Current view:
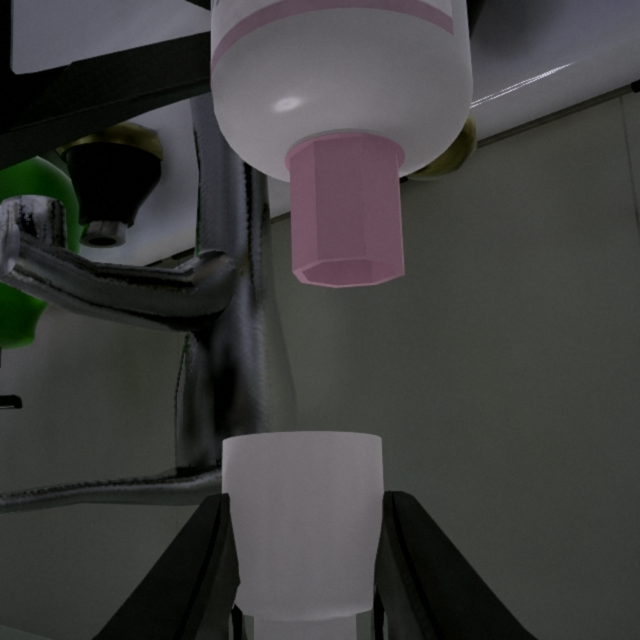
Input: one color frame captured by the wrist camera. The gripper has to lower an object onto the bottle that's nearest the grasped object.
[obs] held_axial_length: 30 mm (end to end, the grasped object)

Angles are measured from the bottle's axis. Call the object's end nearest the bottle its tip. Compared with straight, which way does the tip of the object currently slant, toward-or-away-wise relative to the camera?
Away from the camera

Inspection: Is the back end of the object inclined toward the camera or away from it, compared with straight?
The back end is inclined 4° toward the camera.

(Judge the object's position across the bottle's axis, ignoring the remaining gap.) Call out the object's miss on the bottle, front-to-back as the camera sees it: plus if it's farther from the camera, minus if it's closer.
-2.0 mm

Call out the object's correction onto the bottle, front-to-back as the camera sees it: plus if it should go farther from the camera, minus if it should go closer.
+2.0 mm

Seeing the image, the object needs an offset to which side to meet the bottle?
The right

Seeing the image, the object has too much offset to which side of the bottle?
The left

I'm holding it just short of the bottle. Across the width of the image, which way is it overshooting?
To the left.
